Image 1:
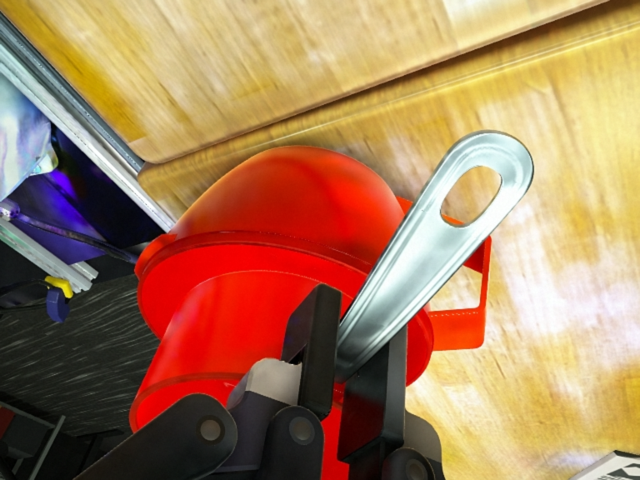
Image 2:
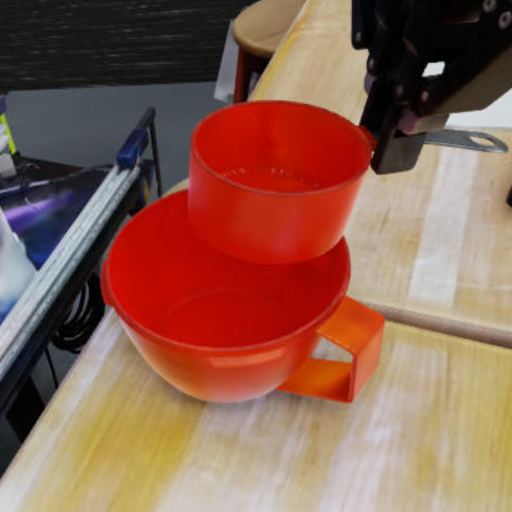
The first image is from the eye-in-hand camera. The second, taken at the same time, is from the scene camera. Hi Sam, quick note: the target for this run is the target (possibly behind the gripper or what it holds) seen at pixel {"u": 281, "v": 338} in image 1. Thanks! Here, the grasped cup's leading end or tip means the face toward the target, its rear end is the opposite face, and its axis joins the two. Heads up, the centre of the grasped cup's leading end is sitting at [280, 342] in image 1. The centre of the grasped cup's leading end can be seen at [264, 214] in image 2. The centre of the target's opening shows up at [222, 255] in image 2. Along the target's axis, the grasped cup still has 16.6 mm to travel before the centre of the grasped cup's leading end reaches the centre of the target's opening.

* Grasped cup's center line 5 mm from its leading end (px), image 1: [278, 352]
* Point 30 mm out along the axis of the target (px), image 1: [265, 399]
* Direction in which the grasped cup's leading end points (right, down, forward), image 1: [0.12, -0.67, 0.73]
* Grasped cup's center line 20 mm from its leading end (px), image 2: [270, 183]
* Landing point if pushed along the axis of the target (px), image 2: [263, 236]
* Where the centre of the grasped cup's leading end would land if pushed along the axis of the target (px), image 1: [289, 308]
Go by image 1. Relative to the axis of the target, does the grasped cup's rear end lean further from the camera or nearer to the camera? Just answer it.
Nearer
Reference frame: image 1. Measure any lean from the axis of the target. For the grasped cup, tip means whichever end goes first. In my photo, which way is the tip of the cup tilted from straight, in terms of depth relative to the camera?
Away from the camera
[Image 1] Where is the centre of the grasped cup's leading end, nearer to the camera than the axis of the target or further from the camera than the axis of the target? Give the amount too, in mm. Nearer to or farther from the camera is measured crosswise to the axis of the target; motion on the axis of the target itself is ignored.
27.8 mm nearer
